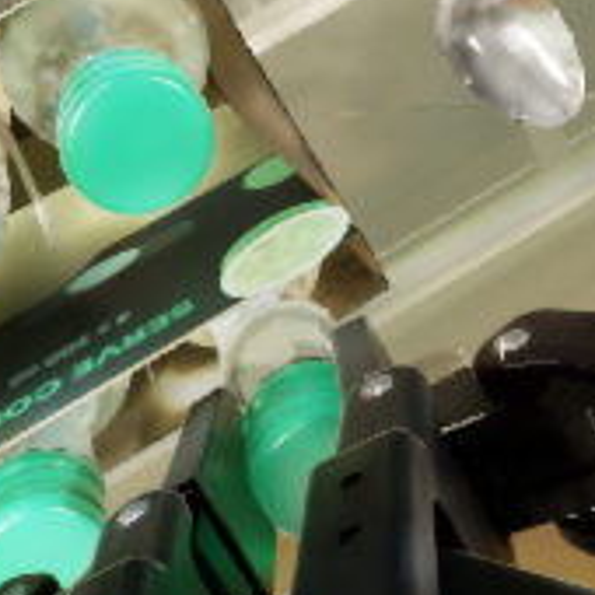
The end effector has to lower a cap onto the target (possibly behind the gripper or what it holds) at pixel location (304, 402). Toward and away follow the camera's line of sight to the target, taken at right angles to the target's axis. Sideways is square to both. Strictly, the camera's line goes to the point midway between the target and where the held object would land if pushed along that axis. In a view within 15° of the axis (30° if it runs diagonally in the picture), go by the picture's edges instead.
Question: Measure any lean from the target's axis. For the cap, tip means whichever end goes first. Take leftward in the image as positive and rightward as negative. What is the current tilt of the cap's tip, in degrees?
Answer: -9°

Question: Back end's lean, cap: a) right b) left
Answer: b

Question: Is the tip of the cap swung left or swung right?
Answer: It's swung right.

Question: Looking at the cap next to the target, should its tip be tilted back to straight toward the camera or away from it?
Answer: Its tip should be tilted back toward the camera.

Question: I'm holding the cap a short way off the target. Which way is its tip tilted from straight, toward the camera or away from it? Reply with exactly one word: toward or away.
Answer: away

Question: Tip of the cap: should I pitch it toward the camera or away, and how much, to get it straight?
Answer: Toward, 4°
